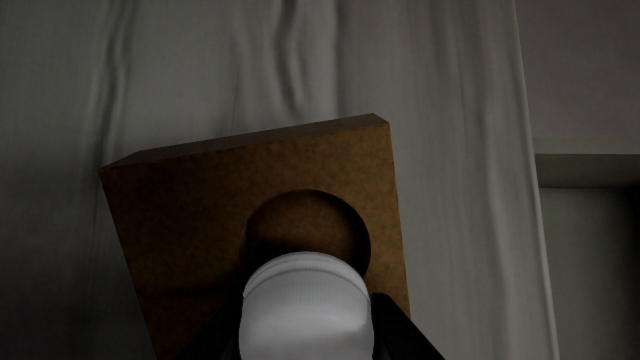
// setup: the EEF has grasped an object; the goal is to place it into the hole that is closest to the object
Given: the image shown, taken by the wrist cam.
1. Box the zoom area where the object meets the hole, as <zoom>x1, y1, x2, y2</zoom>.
<zoom>180, 60, 480, 360</zoom>
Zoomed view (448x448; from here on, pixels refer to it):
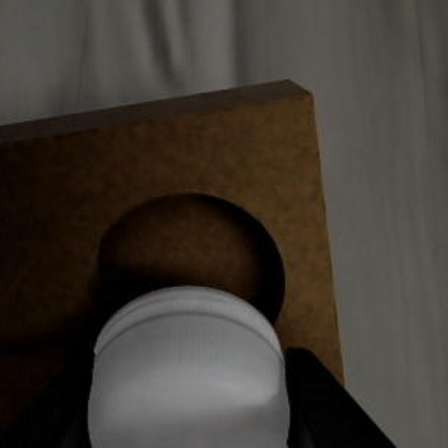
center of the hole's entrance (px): [187, 287]
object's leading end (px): [187, 363]
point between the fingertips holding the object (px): [187, 385]
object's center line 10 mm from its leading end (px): [187, 407]
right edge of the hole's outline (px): [285, 288]
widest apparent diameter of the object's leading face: 188 px
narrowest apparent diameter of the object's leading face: 147 px
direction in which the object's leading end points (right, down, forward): [-0.03, -0.41, 0.91]
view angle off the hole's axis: 25 degrees
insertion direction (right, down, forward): [-0.03, -0.26, 0.97]
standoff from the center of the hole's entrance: 8.8 mm
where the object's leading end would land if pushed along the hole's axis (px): [188, 337]
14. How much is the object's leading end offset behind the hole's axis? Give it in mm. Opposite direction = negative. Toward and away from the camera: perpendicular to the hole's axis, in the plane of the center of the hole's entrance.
10.1
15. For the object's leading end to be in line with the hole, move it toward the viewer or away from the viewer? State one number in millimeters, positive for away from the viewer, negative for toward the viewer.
-10.1
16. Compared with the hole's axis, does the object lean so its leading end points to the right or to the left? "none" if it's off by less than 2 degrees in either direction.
none
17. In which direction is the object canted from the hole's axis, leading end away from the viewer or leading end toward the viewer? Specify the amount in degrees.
9 degrees toward
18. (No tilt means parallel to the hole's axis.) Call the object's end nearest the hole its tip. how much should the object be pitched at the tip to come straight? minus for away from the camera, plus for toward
-9°
